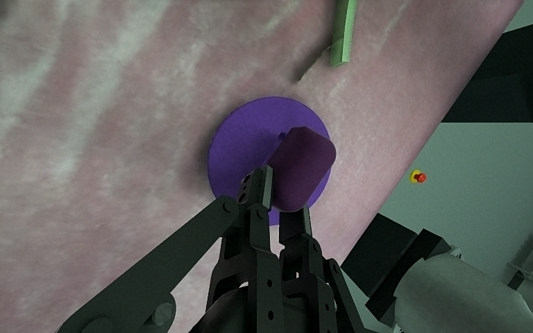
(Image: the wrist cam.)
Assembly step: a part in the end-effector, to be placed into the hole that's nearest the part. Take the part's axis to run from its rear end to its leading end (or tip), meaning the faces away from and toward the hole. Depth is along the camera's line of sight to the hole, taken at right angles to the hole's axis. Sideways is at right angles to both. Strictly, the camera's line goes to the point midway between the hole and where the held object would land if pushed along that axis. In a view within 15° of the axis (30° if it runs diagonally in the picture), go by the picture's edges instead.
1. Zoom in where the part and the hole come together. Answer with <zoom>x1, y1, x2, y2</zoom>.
<zoom>200, 70, 350, 220</zoom>
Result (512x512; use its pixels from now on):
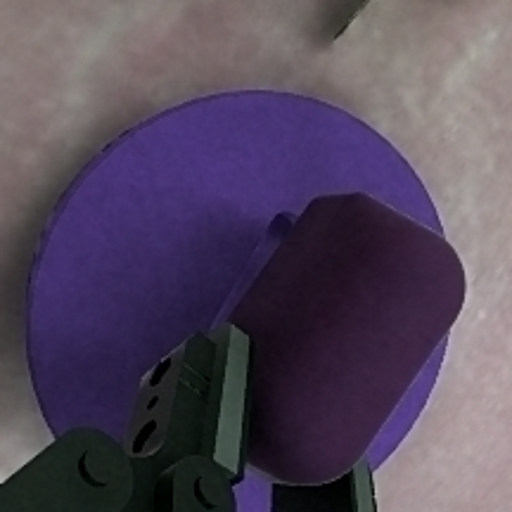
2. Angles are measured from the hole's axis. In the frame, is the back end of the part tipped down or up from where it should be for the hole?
up
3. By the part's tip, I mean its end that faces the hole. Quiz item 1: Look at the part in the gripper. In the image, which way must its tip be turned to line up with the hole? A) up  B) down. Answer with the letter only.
A
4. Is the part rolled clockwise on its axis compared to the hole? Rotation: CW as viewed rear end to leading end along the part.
Yes
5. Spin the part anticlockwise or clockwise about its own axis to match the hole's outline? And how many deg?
7.7° anticlockwise
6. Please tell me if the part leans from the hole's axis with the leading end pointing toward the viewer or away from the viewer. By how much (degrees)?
0.8° toward
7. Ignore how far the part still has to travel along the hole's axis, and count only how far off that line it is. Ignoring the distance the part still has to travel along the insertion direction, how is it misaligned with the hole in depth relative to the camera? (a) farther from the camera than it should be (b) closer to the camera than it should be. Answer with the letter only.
b
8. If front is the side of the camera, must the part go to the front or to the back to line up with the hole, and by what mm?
To the back, 7.3 mm.
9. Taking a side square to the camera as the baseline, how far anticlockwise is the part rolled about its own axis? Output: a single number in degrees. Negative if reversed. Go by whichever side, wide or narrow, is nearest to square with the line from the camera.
-16.9
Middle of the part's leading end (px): [283, 327]
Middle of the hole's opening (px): [262, 329]
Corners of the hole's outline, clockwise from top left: [281, 204], [357, 255], [245, 445], [163, 407]
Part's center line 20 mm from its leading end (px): [325, 342]
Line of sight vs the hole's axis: 25.0°
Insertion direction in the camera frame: [-0.30, -0.23, 0.93]
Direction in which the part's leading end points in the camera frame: [-0.36, -0.16, 0.92]
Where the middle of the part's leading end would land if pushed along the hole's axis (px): [249, 307]
